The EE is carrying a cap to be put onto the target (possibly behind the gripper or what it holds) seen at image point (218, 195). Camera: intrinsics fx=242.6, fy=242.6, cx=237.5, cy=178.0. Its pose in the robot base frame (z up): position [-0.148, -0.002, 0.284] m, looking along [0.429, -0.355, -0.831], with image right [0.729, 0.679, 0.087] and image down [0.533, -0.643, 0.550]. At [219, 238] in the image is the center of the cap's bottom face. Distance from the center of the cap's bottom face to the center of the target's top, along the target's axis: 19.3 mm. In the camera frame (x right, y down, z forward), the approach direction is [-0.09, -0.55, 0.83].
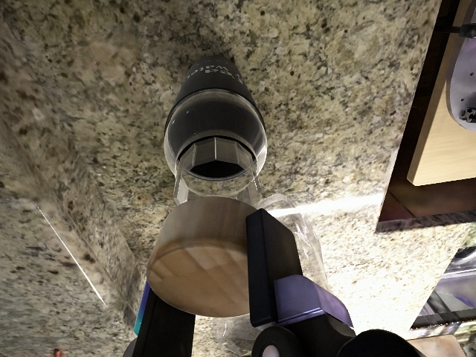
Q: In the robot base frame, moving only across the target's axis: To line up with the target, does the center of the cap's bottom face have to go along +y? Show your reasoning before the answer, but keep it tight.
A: Move right ≈ 0.1 mm, along [0.75, 0.67, 0.00]
Move farther from the camera ≈ -9.2 mm, along [0.67, -0.75, 0.00]
y: 0.1 × 0.67 + -9.2 × -0.75 = 7.0 mm
So: yes

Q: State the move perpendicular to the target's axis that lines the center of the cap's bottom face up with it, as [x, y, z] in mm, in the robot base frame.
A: [-6.0, 6.9, 0.0]

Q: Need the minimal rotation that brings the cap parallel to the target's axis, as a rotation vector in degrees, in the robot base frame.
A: [-7, 5, 0]

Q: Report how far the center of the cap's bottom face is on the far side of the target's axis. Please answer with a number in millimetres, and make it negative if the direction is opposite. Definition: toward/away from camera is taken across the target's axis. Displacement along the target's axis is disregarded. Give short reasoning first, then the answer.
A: Leading end at [219, 238], target at [218, 195]
Gap along the axis ≈ 19.3 mm
Pushed straight on, it lands at [218, 209]
Its miss has a component of 14.3 px farther from the camera
Scale that way ≈ 1.56 px/mm
Offset = 14.3 / 1.56 = 9.2 mm
So: 9.2

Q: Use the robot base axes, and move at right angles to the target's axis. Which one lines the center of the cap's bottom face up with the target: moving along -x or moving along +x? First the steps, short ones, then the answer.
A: Move right ≈ 0.1 mm, along [0.75, 0.67, 0.00]
Move farther from the camera ≈ -9.2 mm, along [0.67, -0.75, 0.00]
x: 0.1 × 0.75 + -9.2 × 0.67 = -6.1 mm
So: -x

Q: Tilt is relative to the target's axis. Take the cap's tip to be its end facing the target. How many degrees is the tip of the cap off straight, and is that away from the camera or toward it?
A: 2°, toward the camera

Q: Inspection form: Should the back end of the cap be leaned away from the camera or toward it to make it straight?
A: The back end should be leaned 2° toward the camera.

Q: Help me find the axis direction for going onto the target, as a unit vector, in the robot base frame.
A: [0.00, 0.00, -1.00]

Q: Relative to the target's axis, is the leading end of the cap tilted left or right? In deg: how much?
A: 8° right
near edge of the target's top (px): [216, 156]
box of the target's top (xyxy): [173, 157, 261, 226]
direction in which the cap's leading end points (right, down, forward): [0.06, -0.58, 0.81]
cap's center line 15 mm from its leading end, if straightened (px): [220, 267]
